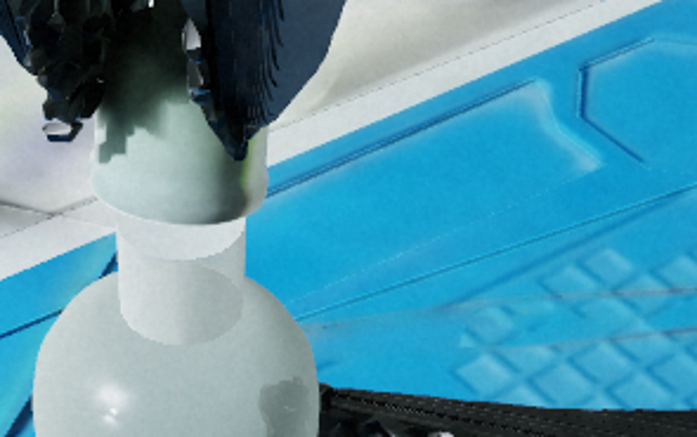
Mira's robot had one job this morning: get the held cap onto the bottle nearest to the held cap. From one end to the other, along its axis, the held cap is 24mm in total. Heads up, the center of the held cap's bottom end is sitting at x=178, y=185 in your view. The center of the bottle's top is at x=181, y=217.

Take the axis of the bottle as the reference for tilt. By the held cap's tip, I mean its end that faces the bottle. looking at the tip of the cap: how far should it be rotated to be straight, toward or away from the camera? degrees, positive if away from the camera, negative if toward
+12°

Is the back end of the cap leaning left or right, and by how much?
Right, 5°

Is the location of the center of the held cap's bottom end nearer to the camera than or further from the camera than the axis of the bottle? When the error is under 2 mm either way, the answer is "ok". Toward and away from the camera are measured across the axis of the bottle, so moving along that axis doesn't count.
ok

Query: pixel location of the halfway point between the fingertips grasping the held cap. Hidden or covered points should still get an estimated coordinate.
x=175, y=87

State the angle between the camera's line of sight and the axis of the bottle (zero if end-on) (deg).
52

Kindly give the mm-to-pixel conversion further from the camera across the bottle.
7.6

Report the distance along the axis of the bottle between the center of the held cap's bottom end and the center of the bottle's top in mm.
3 mm

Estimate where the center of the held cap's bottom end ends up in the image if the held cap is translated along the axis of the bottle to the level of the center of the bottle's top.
x=178, y=217

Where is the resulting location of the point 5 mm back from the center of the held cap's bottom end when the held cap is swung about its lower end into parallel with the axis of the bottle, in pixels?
x=177, y=132
